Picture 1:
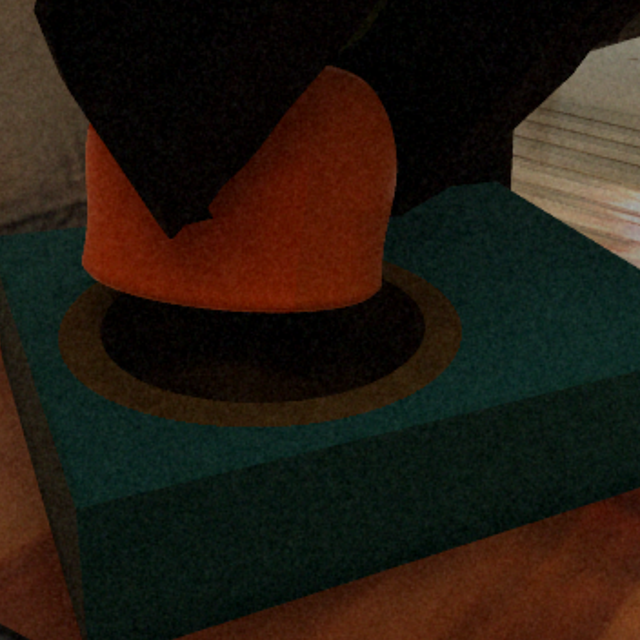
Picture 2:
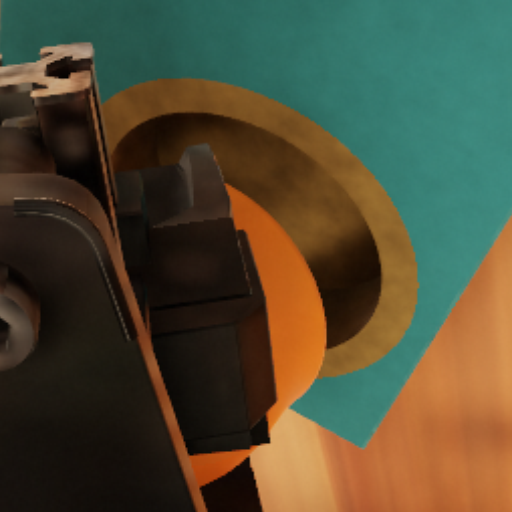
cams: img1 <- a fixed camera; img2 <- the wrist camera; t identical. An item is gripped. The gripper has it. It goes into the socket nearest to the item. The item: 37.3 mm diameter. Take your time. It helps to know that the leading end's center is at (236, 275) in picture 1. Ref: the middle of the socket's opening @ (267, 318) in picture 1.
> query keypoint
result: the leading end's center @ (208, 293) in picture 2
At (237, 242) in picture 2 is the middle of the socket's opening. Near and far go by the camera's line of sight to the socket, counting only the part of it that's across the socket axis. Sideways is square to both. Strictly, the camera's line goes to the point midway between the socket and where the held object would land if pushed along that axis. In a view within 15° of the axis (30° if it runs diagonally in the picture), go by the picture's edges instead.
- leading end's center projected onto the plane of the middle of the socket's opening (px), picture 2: (231, 261)
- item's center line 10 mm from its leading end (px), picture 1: (243, 197)
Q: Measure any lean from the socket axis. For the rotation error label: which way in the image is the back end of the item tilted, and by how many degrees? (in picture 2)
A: Left, 11°
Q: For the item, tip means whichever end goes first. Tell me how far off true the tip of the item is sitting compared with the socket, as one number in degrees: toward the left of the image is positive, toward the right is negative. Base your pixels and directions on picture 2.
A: -11°
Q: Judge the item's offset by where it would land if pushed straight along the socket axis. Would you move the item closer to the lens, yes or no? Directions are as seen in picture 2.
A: Yes
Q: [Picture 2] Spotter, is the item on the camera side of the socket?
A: No
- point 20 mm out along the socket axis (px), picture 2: (166, 341)
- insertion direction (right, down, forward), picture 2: [0.43, -0.63, 0.64]
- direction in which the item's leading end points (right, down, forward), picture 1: [-0.13, 0.98, 0.18]
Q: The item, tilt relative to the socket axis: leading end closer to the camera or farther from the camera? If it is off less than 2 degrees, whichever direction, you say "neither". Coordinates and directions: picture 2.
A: farther
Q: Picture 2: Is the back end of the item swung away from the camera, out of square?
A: No
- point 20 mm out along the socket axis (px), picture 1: (268, 174)
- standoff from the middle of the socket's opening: 6.9 mm
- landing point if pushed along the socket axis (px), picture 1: (237, 323)
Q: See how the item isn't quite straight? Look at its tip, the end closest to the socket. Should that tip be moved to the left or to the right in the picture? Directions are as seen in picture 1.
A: Right
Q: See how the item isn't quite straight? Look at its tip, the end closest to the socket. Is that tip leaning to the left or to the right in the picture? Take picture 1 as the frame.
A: Left
